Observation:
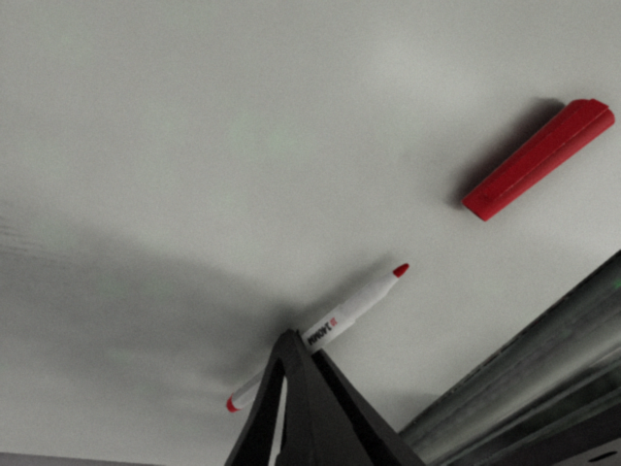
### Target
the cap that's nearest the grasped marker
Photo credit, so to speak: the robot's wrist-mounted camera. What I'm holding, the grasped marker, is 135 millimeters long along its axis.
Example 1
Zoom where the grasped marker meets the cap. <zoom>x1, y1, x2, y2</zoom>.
<zoom>310, 150, 510, 350</zoom>
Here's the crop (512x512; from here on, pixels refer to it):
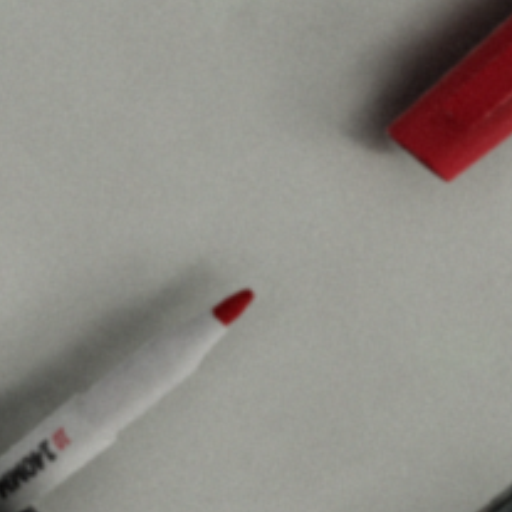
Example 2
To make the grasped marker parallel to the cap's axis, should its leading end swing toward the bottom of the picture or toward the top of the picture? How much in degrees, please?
up, 1°
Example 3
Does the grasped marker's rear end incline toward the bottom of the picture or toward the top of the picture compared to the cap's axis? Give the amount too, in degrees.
up, 1°
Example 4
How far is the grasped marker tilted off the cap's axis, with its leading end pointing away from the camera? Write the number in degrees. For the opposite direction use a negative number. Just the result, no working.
4
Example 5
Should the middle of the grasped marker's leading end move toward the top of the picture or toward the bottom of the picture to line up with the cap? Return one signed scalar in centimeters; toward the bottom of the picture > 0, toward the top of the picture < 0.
0.02
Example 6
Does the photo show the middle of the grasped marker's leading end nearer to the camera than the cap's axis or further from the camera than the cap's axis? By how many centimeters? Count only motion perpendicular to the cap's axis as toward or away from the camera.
Unclear from this view: somewhere between 1.10 cm nearer and 1.60 cm further. A closer look or another angle would help.
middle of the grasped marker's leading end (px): [252, 291]
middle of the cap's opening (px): [415, 156]
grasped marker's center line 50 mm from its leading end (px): [41, 460]
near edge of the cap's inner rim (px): [417, 155]
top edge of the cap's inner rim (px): [388, 133]
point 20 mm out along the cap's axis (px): [302, 250]
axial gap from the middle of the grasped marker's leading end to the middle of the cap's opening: 2.92 cm
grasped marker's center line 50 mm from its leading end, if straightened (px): [52, 458]
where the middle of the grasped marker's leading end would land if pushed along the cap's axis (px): [415, 154]
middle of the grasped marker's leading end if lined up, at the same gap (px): [257, 288]
